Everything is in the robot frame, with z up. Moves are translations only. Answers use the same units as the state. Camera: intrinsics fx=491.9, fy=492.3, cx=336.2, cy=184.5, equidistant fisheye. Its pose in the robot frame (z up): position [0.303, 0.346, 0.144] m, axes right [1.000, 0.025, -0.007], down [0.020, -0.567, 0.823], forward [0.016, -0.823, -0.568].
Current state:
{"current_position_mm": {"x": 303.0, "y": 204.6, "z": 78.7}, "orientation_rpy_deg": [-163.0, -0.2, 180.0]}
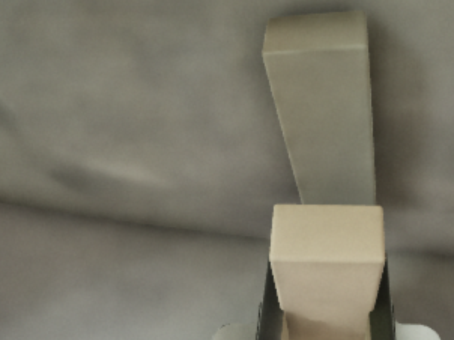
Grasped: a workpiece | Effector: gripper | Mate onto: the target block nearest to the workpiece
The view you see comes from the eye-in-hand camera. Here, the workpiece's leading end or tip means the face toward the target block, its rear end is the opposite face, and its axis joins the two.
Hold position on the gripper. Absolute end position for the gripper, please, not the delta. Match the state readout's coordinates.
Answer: {"x": 303.0, "y": 204.6, "z": 78.7}

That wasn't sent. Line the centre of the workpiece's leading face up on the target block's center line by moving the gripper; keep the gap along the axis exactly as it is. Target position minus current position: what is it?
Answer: {"x": 0.0, "y": 22.1, "z": 0.0}
